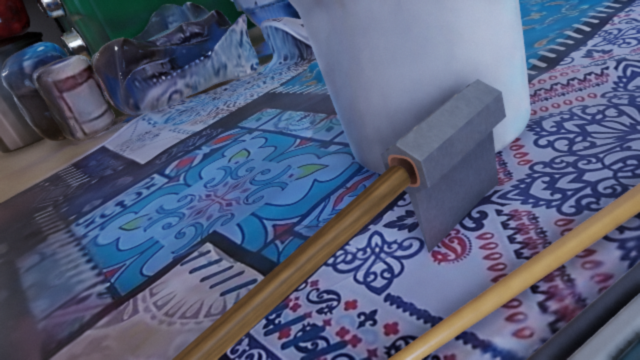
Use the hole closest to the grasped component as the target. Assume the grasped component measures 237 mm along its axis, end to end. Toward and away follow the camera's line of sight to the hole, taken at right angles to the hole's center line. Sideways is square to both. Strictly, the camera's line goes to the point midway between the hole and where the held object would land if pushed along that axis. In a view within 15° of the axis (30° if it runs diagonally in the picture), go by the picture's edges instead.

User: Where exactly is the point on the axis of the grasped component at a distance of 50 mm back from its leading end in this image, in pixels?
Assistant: [280, 282]

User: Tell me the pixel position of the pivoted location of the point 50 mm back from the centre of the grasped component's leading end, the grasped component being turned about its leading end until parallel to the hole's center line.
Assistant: [283, 275]

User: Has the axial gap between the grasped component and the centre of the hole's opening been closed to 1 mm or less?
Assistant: Yes

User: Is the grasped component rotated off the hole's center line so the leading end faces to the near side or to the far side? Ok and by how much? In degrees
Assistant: Near side, 10 degrees

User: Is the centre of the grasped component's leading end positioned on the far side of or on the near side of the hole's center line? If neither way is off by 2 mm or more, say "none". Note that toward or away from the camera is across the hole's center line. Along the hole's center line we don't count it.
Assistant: none

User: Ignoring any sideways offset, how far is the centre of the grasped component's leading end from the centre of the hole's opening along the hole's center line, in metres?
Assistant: 0.001 m

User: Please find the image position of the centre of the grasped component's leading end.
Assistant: [402, 173]

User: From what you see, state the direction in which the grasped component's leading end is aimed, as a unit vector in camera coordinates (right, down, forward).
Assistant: [0.73, -0.61, 0.31]

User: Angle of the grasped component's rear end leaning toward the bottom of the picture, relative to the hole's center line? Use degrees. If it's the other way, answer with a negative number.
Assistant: 1

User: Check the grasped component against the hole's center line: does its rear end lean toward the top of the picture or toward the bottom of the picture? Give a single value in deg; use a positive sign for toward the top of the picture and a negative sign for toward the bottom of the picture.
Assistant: -1

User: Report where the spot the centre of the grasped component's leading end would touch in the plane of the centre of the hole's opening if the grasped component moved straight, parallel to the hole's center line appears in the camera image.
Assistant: [403, 172]

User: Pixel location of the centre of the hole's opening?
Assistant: [403, 170]

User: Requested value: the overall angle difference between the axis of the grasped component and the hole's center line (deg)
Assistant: 10 degrees
